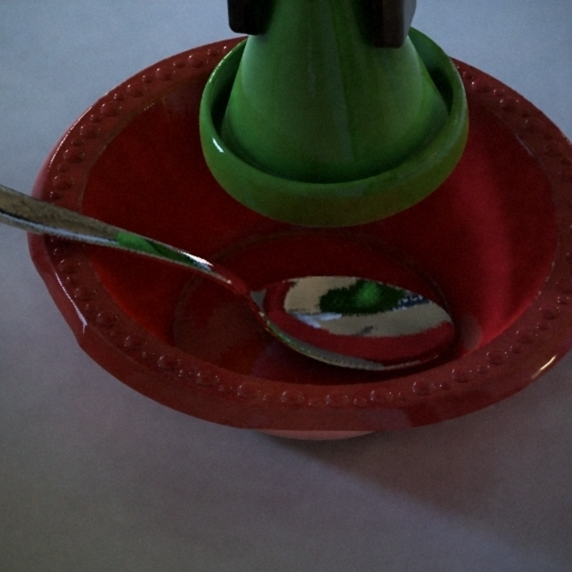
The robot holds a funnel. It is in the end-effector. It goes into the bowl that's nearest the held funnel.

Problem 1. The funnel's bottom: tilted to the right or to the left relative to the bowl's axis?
Right
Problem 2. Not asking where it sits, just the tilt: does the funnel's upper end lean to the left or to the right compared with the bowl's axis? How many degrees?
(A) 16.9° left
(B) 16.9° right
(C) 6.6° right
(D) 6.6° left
D
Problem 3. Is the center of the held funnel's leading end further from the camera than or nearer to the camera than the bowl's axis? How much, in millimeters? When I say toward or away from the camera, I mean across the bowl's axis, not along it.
Further, 22 mm
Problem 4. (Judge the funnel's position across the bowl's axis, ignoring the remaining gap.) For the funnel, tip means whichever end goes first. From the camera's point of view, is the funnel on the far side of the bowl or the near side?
The far side
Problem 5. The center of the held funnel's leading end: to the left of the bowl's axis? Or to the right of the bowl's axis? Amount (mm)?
Right, 3 mm
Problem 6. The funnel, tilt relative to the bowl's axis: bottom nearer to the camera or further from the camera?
Further
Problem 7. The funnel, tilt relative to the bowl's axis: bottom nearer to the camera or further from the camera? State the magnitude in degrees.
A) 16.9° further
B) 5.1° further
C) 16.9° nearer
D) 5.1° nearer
B
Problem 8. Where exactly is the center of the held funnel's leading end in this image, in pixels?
[334, 131]
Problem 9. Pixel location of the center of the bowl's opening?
[320, 204]
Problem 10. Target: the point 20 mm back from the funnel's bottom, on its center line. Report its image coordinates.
[329, 76]
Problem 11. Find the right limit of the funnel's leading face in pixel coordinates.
[468, 128]
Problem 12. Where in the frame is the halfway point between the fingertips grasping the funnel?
[321, 28]
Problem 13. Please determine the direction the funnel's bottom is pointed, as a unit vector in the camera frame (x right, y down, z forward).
[0.09, 0.64, 0.76]
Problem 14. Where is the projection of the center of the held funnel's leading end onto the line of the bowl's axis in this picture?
[321, 187]
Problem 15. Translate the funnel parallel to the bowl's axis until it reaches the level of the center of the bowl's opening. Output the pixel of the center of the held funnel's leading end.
[333, 148]
